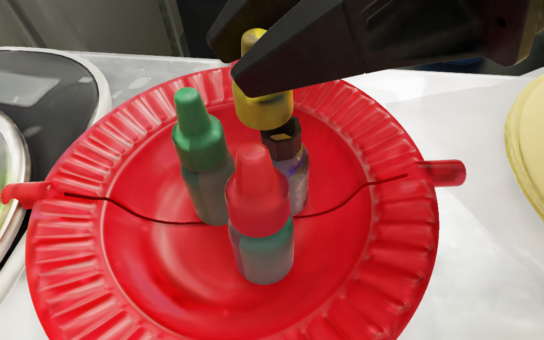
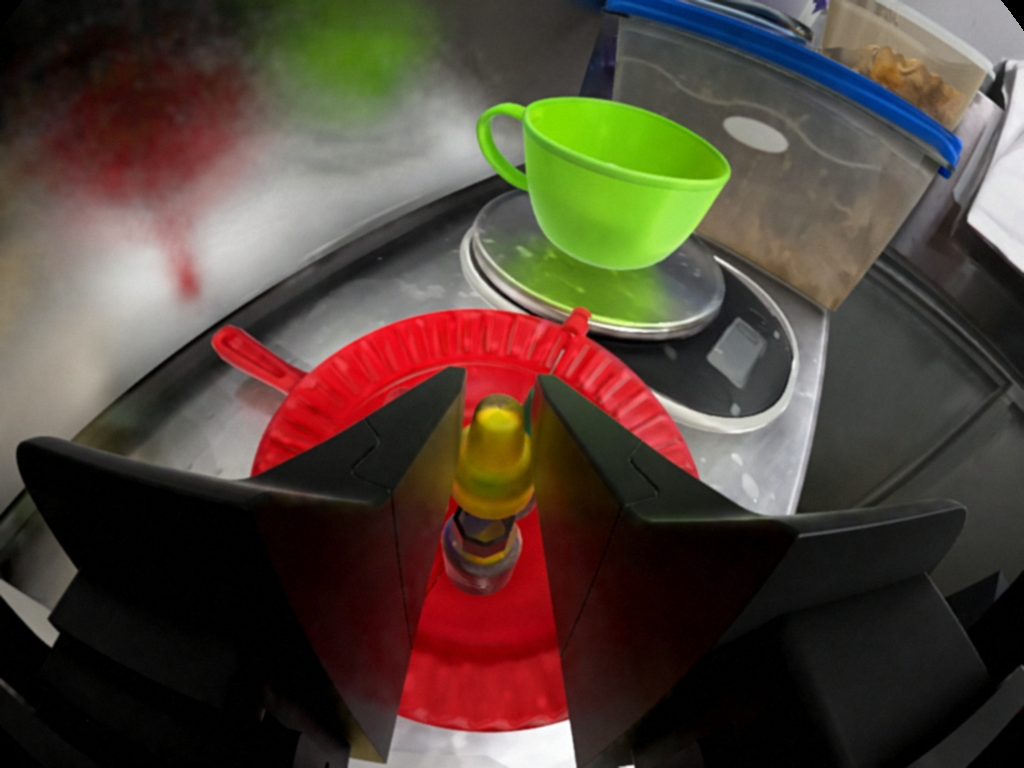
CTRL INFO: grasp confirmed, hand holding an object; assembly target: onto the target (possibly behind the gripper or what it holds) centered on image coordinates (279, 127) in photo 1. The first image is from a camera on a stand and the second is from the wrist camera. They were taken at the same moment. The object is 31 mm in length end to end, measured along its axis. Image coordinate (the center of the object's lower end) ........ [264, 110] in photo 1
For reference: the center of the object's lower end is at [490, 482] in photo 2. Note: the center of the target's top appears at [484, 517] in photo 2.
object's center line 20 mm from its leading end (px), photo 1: [260, 64]
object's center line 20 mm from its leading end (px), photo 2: [496, 440]
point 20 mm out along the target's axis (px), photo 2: [488, 486]
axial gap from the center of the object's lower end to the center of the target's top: 11 mm
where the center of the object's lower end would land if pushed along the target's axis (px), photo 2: [488, 499]
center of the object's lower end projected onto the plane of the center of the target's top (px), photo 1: [266, 130]

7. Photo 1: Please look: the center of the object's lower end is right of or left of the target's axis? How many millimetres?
left, 5 mm

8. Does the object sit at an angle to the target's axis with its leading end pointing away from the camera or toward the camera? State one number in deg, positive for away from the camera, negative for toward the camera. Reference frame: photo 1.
0

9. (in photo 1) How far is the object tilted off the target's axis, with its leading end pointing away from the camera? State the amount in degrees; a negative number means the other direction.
0

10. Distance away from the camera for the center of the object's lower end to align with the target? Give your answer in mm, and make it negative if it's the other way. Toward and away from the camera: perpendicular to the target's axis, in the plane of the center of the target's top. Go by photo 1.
2

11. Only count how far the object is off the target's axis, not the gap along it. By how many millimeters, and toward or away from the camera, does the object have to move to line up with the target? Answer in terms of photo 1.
2 mm away from the camera.
